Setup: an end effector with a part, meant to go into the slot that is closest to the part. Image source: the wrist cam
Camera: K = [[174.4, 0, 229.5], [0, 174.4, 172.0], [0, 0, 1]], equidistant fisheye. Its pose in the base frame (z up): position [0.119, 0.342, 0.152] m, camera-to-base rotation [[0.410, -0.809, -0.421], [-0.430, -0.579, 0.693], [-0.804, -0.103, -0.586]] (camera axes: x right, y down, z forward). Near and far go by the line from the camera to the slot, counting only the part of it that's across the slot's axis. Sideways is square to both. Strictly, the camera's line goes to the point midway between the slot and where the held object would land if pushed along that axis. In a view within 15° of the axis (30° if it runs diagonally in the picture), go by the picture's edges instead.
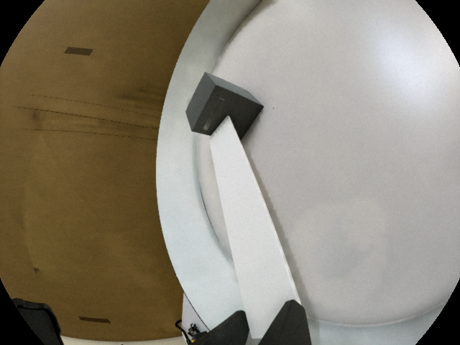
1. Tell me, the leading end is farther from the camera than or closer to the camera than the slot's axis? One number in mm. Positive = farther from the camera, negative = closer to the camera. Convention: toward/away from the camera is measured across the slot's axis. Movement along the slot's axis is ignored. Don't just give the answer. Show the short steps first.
Leading end at (218, 127), slot at (213, 114)
Gap along the axis ≈ 1.2 mm
Pushed straight in, it lands at (218, 126)
Its miss has a component of 13.1 px farther from the camera
Scale that way ≈ 0.67 px/mm
Offset = 13.1 / 0.67 = 19.6 mm
=> 19.6
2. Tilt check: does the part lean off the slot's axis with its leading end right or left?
Right
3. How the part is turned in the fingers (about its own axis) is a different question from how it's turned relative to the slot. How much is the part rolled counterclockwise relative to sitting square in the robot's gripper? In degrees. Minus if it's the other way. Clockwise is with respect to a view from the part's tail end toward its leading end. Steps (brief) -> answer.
Across its leading end, its midline runs from (209, 138) to (228, 115)
Square in the fingers, that would run from (211, 139) to (226, 114)
So it's rolled about 8° clockwise
=> -8
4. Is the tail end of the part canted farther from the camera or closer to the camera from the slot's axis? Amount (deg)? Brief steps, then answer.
If it were straight, the part would be seen about 39° from end-on
It's seen about 31° from end-on
Its tail end leans 39 - 31 = 8° closer to the camera, so its leading end points farther from the camera
=> Closer, 8°
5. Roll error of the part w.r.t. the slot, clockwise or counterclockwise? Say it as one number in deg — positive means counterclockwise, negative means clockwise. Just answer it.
-10
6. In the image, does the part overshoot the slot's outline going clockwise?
Yes.
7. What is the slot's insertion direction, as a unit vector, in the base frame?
[0.20, 0.98, 0.00]
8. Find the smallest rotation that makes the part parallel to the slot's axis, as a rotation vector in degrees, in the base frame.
[10, -2, -1]
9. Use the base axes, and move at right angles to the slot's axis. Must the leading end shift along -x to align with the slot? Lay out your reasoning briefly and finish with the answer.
Move right ≈ 1.2 mm, along [0.77, -0.16, -0.62]
Move farther from the camera ≈ -19.6 mm, along [-0.61, 0.12, -0.78]
x: 1.2 × 0.77 + -19.6 × -0.61 = 12.9 mm
=> No
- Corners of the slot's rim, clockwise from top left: (219, 98), (223, 100), (207, 129), (203, 128)
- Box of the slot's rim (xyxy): [203, 98, 223, 129]
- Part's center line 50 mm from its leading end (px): (225, 151)
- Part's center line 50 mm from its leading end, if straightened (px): (233, 154)
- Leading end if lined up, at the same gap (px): (213, 115)
